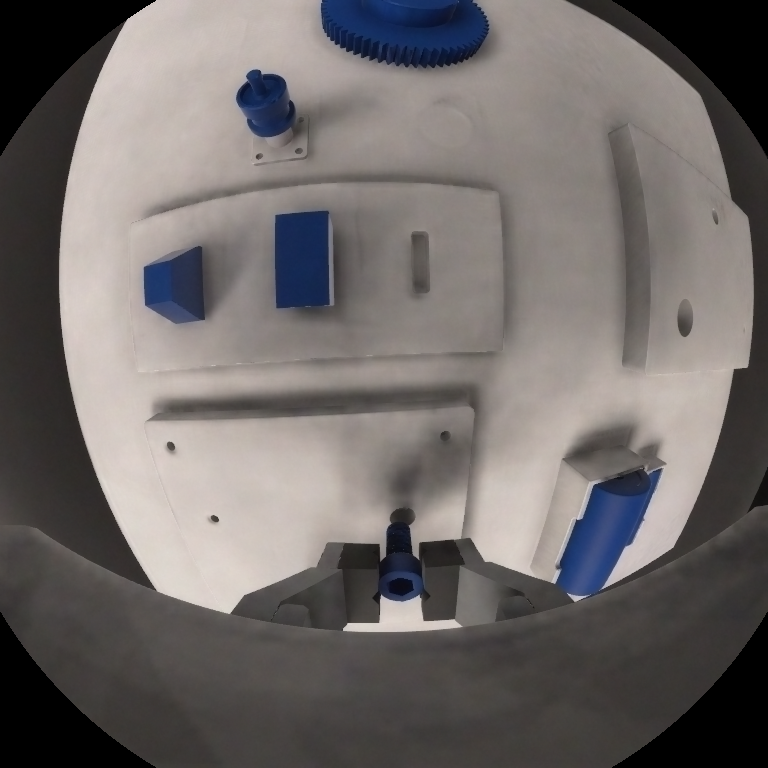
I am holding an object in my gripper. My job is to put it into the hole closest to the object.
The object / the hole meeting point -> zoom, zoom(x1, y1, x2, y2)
zoom(340, 490, 460, 610)
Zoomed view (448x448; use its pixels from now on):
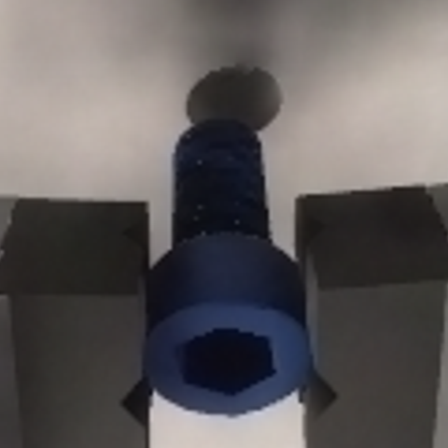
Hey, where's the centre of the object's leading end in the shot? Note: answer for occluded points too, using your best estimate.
(217, 150)
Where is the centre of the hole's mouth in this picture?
(234, 103)
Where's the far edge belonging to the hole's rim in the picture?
(242, 137)
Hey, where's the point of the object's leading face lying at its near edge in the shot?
(209, 115)
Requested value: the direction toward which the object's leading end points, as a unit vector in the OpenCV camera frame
[0.02, -0.12, 0.99]
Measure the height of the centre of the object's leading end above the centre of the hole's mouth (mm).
4 mm
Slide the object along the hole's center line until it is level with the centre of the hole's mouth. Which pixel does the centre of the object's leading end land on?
(212, 125)
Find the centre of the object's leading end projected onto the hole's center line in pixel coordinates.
(241, 128)
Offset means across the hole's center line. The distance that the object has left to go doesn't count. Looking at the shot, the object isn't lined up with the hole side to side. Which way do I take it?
Right
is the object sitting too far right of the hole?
no
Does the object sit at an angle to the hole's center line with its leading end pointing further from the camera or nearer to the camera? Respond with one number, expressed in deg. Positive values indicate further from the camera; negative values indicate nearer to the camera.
9
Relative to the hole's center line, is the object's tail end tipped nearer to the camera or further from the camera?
Nearer
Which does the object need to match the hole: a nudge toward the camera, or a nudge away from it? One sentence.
It needs a nudge toward the camera.
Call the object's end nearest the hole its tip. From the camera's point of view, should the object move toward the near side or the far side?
Toward the near side.
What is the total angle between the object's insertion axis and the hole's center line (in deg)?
10 deg
